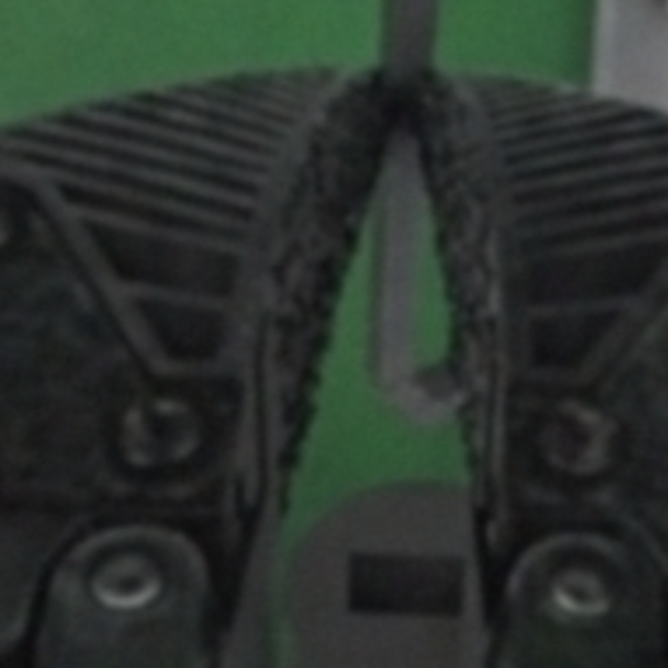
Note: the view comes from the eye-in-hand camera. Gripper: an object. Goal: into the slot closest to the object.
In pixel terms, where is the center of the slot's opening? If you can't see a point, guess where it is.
(422, 584)
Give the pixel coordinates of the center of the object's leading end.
(436, 403)
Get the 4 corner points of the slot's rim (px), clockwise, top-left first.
(347, 551), (498, 557), (500, 618), (342, 613)
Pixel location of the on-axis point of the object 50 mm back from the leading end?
(464, 81)
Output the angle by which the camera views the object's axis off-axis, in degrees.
44°
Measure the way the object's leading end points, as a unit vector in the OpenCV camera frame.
[-0.09, 0.80, 0.59]
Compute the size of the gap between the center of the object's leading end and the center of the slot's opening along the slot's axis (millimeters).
32 mm
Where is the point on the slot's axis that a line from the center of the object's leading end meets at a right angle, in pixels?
(437, 425)
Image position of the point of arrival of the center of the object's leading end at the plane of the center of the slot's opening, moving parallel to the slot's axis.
(422, 563)
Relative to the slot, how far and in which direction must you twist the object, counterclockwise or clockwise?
Twist it 26° clockwise.
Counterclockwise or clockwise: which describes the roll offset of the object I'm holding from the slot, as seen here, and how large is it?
Counterclockwise, 26°.
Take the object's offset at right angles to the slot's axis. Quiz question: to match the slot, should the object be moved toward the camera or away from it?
Toward it
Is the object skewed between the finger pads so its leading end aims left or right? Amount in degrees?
left, 2°
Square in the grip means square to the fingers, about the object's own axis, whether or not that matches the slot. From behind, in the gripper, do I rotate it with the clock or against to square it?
with
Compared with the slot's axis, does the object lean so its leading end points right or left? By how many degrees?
0°
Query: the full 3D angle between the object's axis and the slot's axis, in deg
0°
